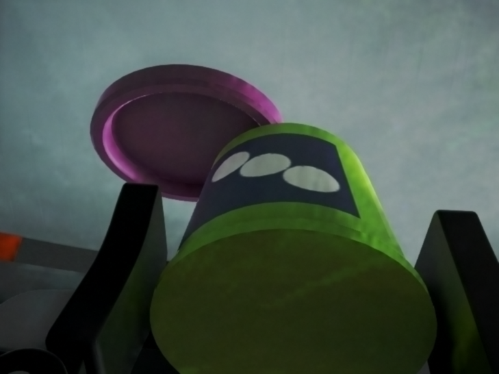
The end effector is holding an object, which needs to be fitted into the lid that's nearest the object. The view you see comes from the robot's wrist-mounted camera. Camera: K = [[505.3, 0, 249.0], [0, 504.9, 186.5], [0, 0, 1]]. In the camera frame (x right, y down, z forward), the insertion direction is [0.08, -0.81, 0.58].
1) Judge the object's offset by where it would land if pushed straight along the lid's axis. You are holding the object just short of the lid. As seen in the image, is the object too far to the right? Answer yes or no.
Yes
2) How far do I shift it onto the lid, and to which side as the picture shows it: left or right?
25.7 mm to the left
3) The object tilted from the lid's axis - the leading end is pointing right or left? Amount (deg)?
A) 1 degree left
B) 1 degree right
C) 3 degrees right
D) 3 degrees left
C
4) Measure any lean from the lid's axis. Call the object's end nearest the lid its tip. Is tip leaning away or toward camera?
away
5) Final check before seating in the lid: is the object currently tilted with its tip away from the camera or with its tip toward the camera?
It is tilted with its tip 21° away from the camera.
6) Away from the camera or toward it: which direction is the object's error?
Toward the camera.
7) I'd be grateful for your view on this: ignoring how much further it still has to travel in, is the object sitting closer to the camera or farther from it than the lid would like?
closer
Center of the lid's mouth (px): (187, 152)
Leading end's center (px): (286, 185)
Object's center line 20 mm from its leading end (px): (284, 237)
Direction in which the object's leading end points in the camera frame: [0.09, -0.54, 0.83]
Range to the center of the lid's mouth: 13.2 cm
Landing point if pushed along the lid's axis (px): (288, 157)
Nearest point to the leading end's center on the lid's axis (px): (182, 179)
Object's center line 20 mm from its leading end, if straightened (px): (283, 258)
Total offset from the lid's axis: 0.0259 m
